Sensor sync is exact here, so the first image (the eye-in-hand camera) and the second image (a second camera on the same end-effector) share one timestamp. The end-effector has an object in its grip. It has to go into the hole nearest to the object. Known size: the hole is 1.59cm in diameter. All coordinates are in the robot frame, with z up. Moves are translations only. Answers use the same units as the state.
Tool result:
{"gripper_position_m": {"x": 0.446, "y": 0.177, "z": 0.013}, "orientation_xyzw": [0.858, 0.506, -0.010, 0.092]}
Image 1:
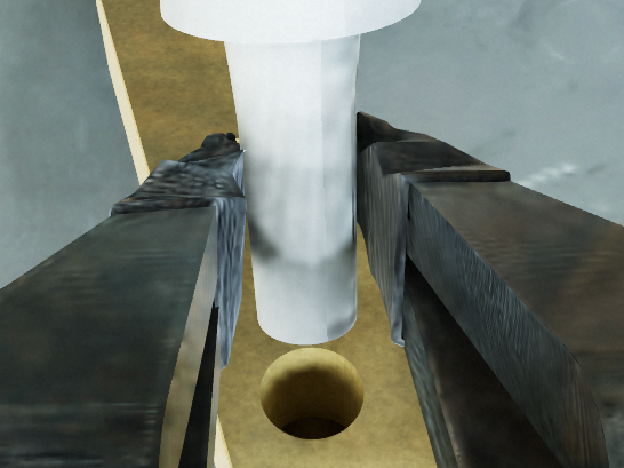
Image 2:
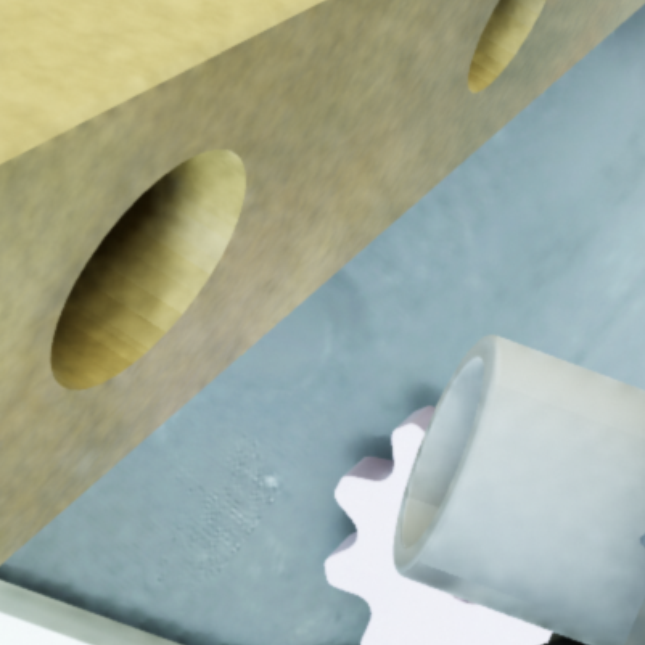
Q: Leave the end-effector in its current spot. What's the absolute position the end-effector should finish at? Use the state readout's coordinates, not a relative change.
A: {"x": 0.446, "y": 0.177, "z": 0.013}

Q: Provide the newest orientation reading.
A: [0.858, 0.506, -0.010, 0.092]
